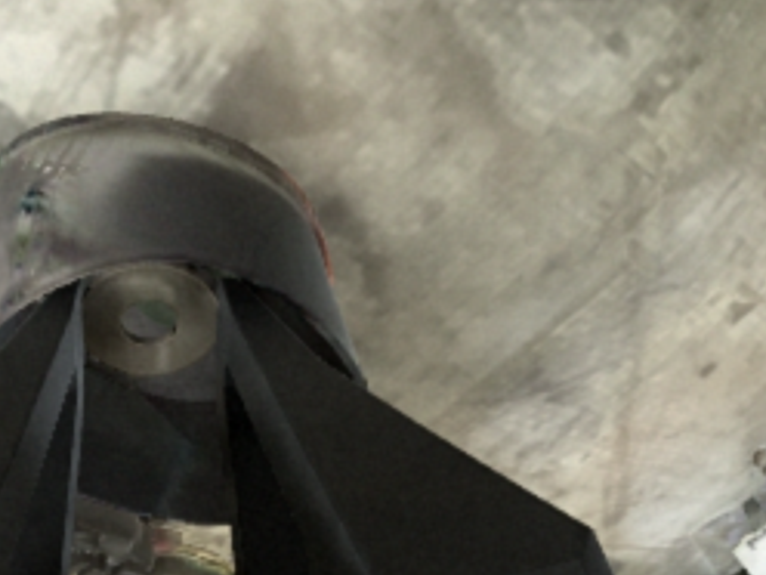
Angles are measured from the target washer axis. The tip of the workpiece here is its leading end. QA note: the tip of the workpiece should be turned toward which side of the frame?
Right

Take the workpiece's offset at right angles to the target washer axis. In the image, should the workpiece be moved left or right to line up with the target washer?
Right

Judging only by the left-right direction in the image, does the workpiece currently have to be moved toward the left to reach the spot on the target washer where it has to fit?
No

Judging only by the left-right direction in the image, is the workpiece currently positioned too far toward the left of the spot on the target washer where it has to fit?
Yes

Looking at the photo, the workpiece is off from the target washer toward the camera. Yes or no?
Yes

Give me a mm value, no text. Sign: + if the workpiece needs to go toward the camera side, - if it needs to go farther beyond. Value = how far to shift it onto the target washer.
-12

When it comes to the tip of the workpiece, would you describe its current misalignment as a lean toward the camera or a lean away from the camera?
Away
